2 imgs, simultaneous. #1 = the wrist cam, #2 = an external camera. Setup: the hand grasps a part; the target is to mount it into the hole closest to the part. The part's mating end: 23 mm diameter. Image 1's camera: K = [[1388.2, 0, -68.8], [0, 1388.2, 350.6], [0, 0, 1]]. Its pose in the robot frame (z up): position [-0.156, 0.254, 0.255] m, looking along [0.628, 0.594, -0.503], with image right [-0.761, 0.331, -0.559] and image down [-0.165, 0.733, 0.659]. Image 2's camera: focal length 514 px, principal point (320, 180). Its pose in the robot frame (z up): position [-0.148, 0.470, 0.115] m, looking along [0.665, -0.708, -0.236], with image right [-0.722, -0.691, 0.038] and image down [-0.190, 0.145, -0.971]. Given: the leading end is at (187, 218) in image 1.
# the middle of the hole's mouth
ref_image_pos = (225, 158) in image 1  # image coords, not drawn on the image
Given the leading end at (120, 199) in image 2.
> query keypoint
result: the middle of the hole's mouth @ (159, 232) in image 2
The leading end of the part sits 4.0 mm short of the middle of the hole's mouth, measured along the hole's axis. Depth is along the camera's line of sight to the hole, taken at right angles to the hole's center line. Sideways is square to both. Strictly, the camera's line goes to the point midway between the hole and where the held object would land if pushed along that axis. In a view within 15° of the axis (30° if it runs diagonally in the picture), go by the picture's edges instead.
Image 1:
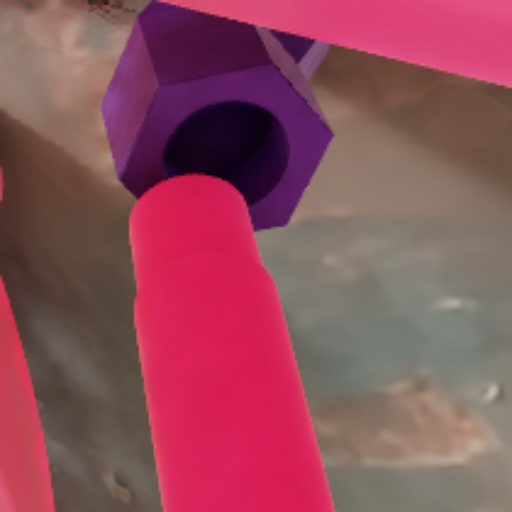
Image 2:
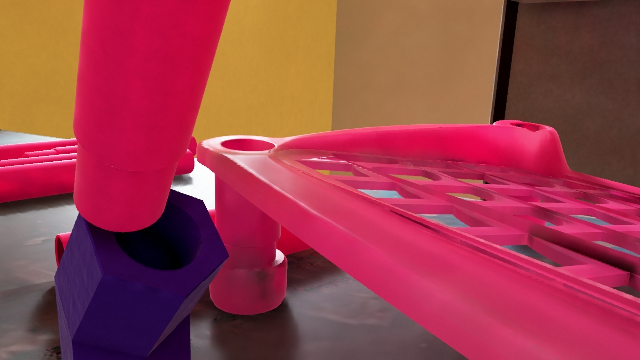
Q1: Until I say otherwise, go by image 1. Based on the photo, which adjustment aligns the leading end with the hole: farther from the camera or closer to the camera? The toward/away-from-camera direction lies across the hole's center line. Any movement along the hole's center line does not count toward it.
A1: closer
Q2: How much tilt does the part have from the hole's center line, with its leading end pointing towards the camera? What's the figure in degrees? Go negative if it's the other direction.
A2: 8
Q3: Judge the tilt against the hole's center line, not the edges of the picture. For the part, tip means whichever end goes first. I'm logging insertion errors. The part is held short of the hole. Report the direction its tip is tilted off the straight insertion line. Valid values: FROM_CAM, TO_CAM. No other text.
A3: TO_CAM
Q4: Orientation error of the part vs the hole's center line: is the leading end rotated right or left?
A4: right
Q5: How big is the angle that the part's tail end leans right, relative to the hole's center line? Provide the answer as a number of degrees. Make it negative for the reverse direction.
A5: -4
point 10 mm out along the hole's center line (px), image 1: (235, 184)
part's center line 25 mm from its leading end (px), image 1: (205, 307)
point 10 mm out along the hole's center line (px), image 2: (172, 209)
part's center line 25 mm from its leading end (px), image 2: (134, 129)
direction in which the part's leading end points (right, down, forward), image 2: [-0.37, 0.68, 0.64]
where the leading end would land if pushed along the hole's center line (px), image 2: (116, 209)
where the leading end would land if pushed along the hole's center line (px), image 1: (184, 208)
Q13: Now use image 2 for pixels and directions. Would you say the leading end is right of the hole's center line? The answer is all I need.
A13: no
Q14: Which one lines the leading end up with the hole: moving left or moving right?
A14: right
